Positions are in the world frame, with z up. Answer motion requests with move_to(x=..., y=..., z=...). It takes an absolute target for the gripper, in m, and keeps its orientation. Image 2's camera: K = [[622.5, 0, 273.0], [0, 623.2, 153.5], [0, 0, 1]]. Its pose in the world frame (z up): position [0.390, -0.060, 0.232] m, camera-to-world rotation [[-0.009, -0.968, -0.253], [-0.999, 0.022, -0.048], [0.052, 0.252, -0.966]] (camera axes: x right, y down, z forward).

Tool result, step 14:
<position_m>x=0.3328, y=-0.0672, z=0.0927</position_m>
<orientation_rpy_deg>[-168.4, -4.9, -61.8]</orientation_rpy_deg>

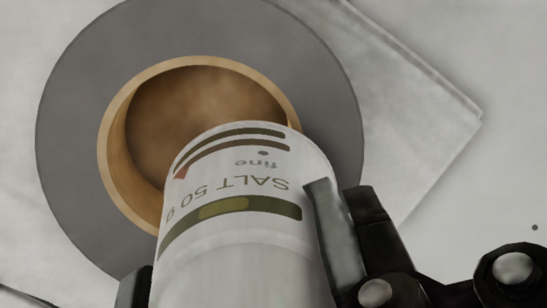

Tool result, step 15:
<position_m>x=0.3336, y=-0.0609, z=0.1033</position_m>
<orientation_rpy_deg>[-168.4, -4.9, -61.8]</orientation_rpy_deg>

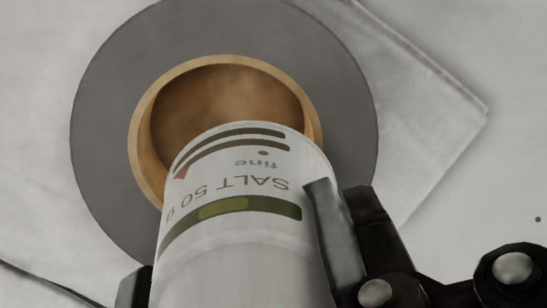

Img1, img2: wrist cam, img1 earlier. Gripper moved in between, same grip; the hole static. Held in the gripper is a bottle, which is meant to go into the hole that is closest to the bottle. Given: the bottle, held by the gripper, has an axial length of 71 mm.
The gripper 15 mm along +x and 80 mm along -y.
move_to(x=0.3486, y=-0.1409, z=0.1033)
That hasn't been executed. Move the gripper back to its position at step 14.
move_to(x=0.3328, y=-0.0672, z=0.0927)
